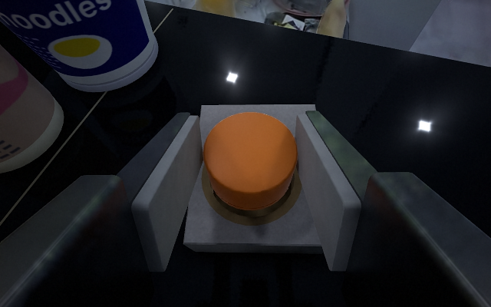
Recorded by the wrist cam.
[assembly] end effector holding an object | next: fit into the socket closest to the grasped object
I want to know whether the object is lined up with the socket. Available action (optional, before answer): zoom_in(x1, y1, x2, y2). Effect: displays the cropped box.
zoom_in(160, 60, 350, 250)
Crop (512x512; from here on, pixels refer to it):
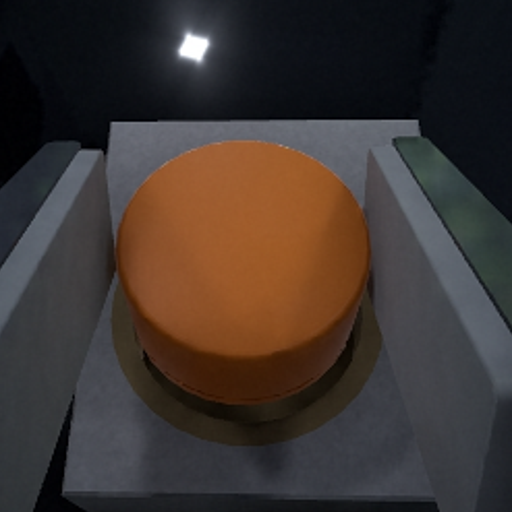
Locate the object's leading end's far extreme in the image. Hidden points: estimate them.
(239, 204)
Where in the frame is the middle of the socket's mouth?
(246, 308)
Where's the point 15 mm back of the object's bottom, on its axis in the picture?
(242, 247)
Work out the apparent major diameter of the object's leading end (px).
221 px
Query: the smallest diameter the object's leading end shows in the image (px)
200 px
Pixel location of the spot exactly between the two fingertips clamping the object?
(236, 209)
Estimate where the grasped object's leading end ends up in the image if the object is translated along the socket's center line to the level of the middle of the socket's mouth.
(244, 326)
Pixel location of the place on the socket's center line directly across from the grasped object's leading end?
(245, 278)
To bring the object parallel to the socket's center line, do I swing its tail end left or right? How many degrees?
Left, 1°
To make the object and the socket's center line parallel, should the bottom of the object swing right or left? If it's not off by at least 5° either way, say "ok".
ok
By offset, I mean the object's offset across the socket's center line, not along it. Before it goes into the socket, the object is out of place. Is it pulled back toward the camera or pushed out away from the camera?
Pulled back
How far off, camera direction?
3 mm too close to the camera.
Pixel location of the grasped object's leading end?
(243, 297)
